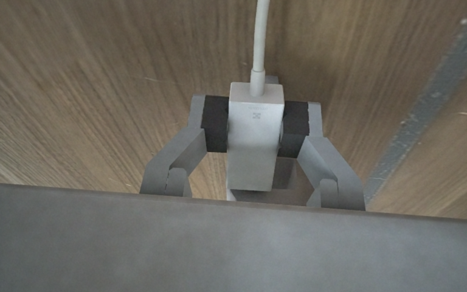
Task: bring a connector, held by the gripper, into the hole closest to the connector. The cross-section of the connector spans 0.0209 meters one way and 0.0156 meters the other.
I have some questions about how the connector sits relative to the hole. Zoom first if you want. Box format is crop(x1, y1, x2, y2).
crop(130, 0, 380, 250)
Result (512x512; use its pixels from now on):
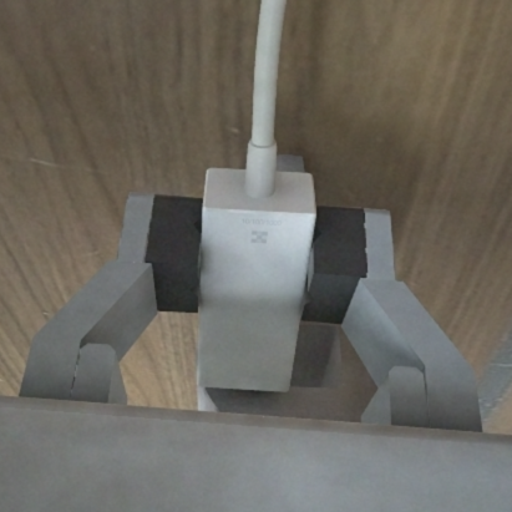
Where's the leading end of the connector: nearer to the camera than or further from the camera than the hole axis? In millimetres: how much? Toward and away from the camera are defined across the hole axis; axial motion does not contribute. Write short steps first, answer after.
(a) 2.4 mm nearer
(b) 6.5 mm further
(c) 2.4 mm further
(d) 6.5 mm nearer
Leading end at (243, 365), hole at (294, 354)
Gap along the axis ≈ 2.8 mm
Pushed straight in, it lands at (242, 370)
Its miss has a component of 23.7 px nearer to the camera
Scale that way ≈ 3.66 px/mm
Offset = 23.7 / 3.66 = 6.5 mm
Answer: d
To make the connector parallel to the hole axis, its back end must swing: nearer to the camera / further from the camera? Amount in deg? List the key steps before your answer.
If it were straight, the connector would be seen about 28° from end-on
It's seen about 41° from end-on
Its back end leans 41 - 28 = 13° further from the camera, so its leading end points nearer to the camera
Answer: 13° nearer
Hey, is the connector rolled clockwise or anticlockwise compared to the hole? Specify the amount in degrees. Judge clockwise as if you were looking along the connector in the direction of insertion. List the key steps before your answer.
Across its leading end, its midline runs from (198, 362) to (288, 367)
Matched to the hole, that would run from (198, 363) to (288, 366)
So it's rolled about 1° clockwise
Answer: 1° clockwise
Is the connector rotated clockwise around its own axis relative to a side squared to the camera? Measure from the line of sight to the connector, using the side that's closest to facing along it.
No
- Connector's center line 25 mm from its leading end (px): (249, 286)
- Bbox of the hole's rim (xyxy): [247, 322, 343, 388]
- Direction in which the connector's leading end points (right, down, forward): [-0.02, 0.73, 0.69]
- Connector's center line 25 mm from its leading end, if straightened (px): (248, 306)
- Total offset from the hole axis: 13.3 mm
